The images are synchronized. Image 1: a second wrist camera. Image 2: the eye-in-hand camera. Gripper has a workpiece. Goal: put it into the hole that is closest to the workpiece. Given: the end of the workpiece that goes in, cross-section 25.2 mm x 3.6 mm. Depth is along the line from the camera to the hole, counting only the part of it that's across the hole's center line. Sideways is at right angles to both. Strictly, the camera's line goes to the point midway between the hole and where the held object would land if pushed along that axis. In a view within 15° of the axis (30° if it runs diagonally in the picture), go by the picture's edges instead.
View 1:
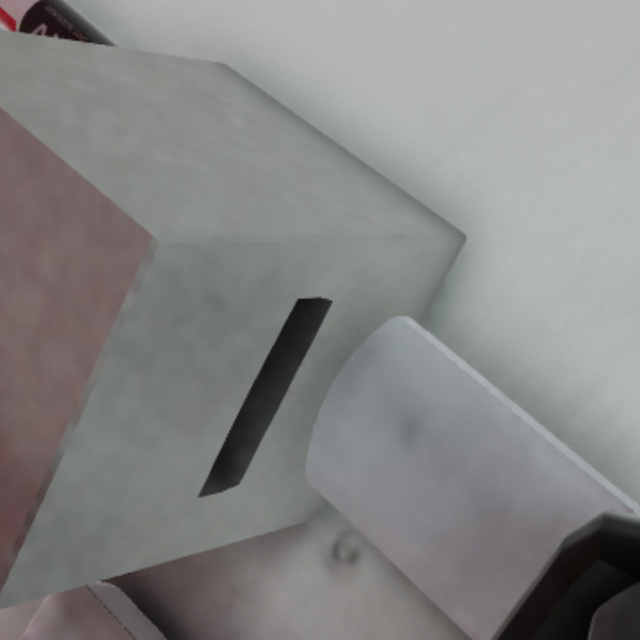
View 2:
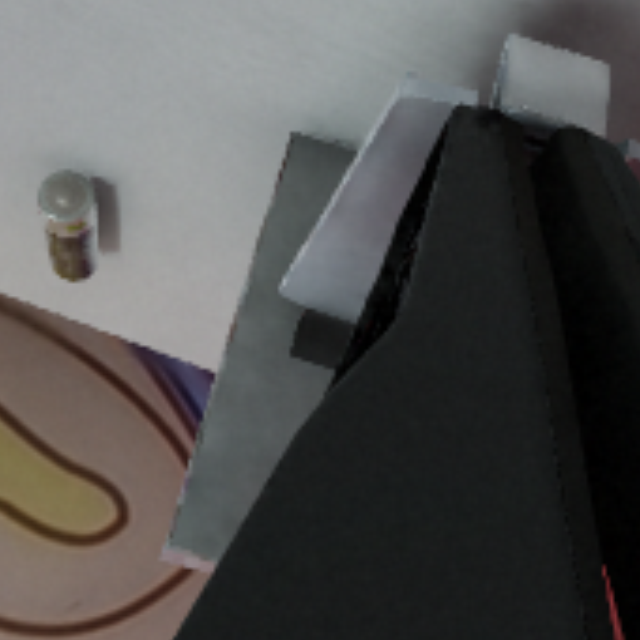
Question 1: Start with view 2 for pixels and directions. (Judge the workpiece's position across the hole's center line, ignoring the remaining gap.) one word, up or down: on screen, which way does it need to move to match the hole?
down
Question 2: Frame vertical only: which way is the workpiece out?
Toward the top
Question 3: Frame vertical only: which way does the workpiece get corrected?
Toward the bottom
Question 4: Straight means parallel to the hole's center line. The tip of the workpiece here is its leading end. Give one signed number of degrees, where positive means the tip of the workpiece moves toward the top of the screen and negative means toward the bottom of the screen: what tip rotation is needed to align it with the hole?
2
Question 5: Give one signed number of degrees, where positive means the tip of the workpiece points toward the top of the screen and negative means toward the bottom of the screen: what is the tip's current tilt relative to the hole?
-2
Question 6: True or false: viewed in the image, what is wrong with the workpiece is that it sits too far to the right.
False
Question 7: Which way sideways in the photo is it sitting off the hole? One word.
left
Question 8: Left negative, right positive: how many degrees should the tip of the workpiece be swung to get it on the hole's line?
3°
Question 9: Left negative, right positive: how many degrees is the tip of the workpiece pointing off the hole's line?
-3°
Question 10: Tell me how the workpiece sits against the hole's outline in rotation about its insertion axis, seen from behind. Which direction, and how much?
Counterclockwise, 3 degrees
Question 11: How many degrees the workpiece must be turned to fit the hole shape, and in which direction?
3° clockwise
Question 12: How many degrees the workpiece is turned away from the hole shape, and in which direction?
3° counterclockwise
